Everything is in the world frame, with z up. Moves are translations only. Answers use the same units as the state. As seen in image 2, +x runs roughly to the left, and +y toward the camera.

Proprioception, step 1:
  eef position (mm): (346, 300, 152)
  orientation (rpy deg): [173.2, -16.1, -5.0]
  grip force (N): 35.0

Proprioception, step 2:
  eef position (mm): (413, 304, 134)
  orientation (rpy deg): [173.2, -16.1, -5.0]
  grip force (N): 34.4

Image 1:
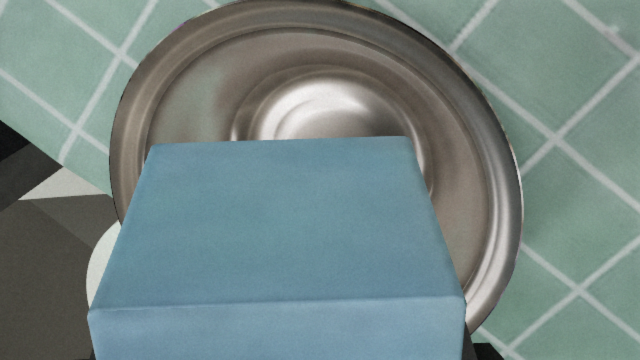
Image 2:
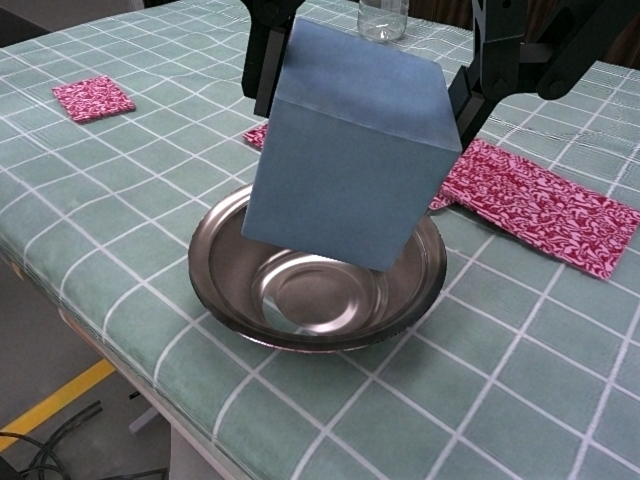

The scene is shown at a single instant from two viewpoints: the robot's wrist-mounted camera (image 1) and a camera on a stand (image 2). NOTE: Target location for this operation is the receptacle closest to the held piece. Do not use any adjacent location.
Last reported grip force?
34.4 N
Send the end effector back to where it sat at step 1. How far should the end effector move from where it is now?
(-67, -4, 18)
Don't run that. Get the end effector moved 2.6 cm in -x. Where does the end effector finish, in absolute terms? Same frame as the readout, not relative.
(387, 304, 134)
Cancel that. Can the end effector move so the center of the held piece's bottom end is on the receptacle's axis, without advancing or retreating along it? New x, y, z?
(415, 305, 134)
